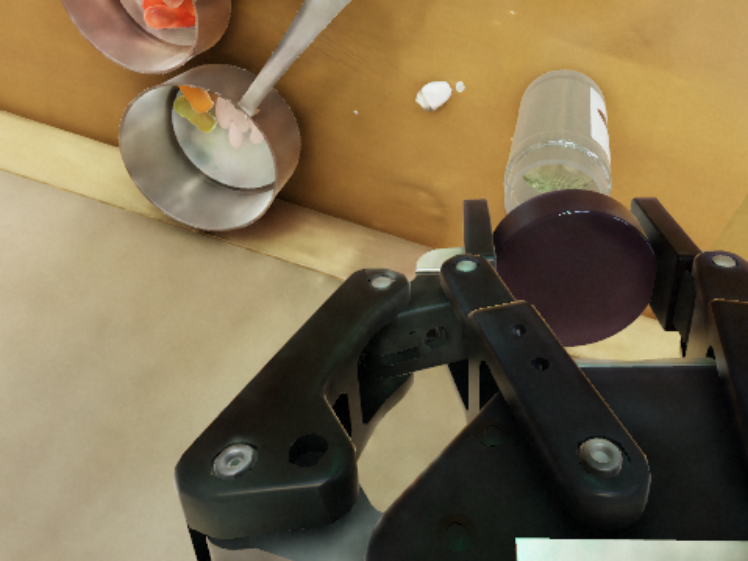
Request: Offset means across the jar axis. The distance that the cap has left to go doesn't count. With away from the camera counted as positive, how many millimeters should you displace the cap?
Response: 18 mm
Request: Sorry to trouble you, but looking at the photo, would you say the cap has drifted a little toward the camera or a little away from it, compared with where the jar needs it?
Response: toward
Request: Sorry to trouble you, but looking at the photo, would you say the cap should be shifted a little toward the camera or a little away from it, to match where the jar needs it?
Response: away
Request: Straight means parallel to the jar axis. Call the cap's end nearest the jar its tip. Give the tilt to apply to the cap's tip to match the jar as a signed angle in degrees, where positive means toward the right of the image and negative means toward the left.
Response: +10.9°
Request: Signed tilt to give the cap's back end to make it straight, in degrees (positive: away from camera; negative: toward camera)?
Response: +4.8°
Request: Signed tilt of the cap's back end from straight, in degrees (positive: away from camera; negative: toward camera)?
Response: -4.8°
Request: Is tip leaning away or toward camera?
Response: away
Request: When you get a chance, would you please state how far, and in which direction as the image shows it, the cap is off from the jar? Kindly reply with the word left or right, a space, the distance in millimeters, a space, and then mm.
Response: right 4 mm
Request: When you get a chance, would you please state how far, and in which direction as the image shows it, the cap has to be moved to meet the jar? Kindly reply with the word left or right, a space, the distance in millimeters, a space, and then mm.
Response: left 4 mm
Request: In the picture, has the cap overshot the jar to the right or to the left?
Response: It has overshot to the right.
